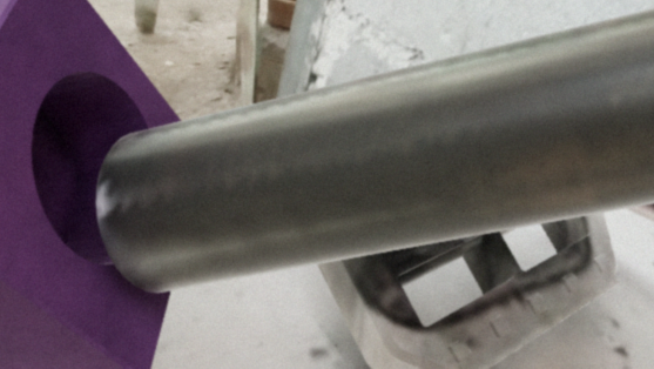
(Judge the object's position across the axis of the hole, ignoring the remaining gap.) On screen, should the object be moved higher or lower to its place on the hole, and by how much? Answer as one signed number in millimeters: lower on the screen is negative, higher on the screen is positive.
+8.7 mm
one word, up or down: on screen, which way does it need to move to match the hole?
up
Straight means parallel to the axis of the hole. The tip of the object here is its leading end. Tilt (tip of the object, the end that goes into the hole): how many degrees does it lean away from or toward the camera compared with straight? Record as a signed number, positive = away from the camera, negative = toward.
2°
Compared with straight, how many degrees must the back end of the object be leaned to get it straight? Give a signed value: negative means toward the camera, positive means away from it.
+2°
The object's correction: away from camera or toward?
Toward the camera.
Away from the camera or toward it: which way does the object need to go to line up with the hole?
toward
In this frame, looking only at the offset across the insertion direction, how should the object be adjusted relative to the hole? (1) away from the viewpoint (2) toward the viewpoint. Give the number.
2
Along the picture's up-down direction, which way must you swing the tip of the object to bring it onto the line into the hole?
Upward
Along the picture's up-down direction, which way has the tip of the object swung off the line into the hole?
Downward
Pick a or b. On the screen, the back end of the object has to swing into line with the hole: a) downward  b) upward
a
